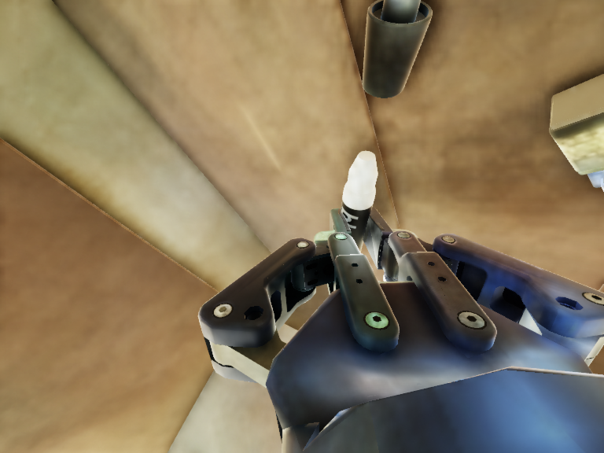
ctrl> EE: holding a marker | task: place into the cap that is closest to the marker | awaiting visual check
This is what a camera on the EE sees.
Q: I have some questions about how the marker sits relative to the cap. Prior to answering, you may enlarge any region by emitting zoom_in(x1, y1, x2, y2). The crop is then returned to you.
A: zoom_in(280, 30, 480, 230)
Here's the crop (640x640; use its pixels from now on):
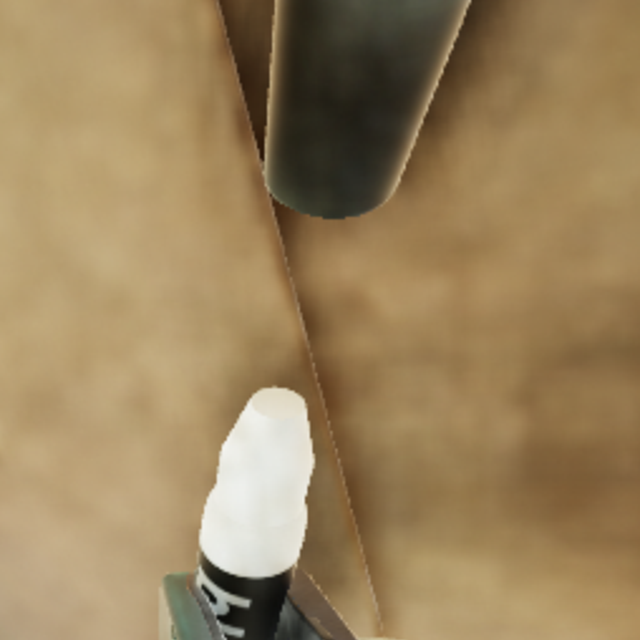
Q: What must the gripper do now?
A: Swing the marker's back end 10° to the far side, pivoting on its leading end. Move the marker 2.9 mm to the far side. Then slide it straight in.
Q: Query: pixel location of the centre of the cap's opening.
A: [329, 177]
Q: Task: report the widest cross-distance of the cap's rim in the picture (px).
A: 128
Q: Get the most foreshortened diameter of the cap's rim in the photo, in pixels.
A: 74
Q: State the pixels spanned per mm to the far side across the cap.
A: 5.1
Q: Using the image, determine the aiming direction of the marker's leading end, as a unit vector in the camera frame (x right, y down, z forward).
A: [-0.01, -0.64, -0.77]
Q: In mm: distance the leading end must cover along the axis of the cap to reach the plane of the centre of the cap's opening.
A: 33.2 mm
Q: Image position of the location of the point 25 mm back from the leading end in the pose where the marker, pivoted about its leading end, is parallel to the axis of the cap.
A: [254, 508]
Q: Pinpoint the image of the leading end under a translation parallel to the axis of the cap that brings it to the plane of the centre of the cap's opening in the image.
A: [325, 192]
